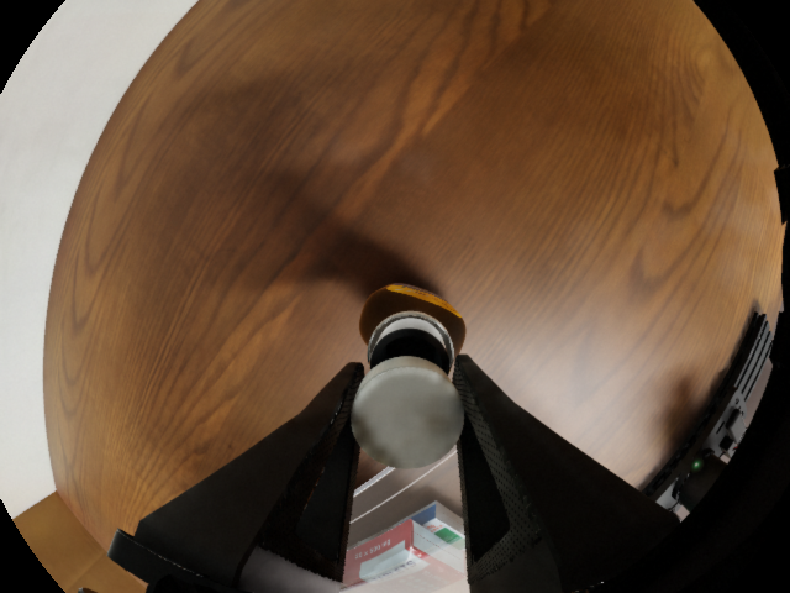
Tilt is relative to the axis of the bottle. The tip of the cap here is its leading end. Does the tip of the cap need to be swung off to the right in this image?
Yes.

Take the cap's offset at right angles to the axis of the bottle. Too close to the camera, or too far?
Too far.

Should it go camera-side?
Yes.

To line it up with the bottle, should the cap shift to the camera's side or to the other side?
the camera's side

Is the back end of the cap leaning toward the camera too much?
Yes

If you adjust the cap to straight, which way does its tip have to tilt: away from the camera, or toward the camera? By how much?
Toward the camera, 8.2 degrees

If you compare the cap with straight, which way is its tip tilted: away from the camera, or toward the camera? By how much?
Away from the camera, 8.2 degrees
